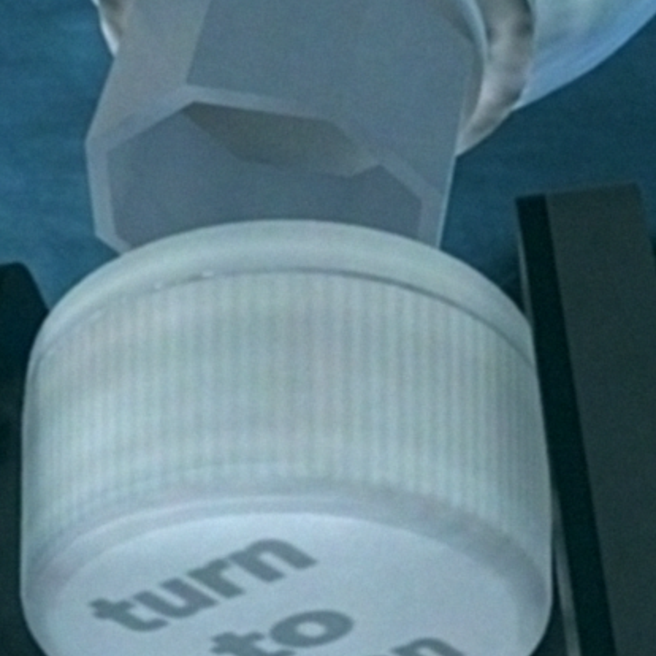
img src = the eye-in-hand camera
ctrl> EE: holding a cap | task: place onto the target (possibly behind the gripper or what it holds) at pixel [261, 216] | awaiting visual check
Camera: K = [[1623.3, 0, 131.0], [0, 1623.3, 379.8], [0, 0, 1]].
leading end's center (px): (281, 389)
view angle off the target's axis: 51.8°
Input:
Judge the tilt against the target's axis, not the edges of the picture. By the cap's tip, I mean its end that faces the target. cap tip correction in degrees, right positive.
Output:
10.5
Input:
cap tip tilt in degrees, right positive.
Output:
-10.5
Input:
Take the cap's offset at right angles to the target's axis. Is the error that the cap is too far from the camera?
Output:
No
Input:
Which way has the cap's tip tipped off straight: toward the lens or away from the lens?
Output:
Away from the lens, by 5.3°.
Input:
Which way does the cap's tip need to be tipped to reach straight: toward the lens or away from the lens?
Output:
Toward the lens, by 5.3°.
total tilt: 11.8°
